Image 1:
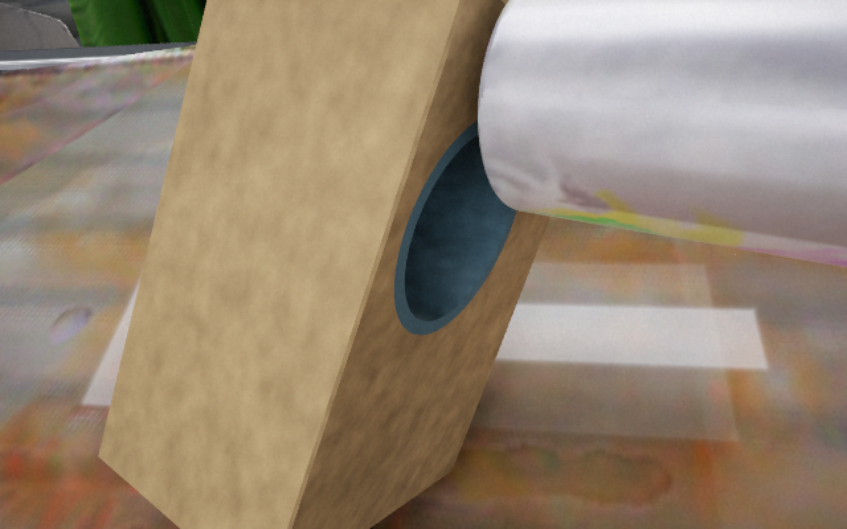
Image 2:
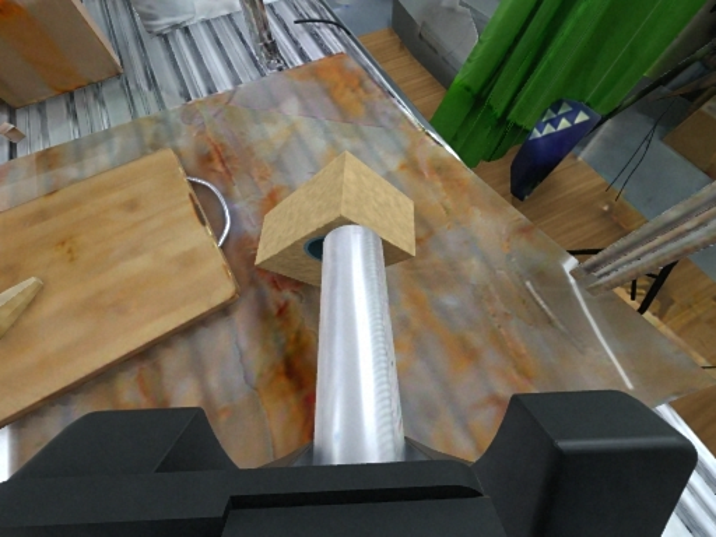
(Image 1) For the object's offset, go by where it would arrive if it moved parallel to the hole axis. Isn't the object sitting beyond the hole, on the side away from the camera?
No

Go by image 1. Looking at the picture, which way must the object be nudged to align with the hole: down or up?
Down

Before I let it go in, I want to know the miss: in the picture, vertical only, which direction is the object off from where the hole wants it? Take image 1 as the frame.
Up

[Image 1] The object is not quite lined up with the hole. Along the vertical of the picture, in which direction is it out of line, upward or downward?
Upward

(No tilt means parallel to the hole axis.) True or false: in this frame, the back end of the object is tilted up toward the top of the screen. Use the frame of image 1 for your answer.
True

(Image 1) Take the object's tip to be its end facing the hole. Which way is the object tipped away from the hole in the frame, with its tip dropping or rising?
dropping

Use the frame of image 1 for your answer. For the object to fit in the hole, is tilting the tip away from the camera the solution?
No

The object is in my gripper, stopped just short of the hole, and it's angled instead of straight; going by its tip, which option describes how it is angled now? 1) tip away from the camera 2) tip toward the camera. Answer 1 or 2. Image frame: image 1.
1

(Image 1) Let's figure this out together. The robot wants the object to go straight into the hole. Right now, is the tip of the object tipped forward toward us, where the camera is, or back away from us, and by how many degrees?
Back away from us, 5.8 degrees.
